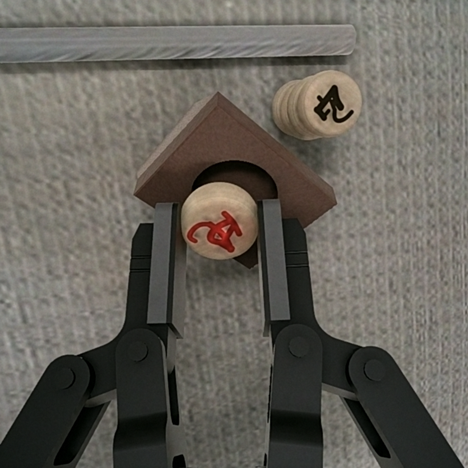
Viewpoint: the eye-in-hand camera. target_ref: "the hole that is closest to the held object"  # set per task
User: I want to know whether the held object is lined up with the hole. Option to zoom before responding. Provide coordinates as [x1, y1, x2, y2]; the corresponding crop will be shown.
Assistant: [90, 80, 300, 290]
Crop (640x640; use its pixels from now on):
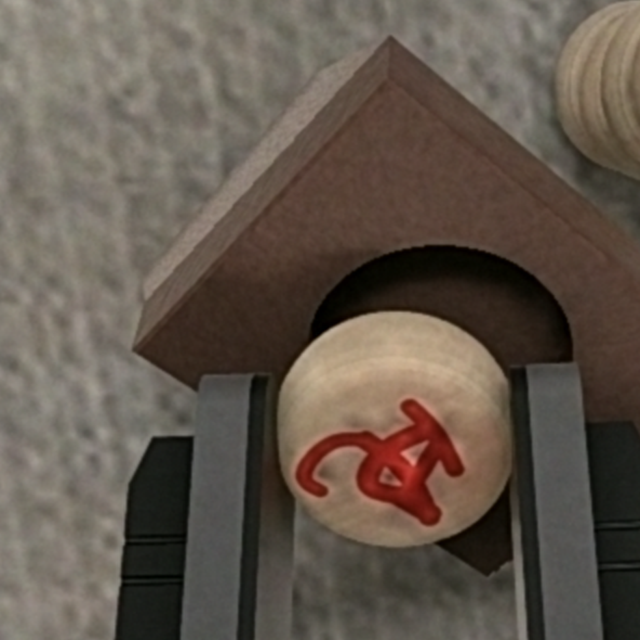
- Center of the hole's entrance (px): (440, 358)
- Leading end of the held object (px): (397, 401)
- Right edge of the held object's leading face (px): (508, 403)
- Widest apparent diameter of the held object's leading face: 222 px
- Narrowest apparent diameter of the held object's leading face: 183 px
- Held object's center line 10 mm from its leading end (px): (395, 456)
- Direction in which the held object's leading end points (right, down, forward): [0.00, -0.60, 0.80]
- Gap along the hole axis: 11.3 mm
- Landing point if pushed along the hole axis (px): (400, 338)
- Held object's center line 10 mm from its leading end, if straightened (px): (395, 463)
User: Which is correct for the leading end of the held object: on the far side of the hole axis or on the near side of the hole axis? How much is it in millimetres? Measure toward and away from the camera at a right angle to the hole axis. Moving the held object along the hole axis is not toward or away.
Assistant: Near side, 2.7 mm
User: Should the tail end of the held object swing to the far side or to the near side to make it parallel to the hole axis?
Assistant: Far side
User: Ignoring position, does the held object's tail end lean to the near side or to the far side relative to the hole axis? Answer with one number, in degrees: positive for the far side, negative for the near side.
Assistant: -4.9
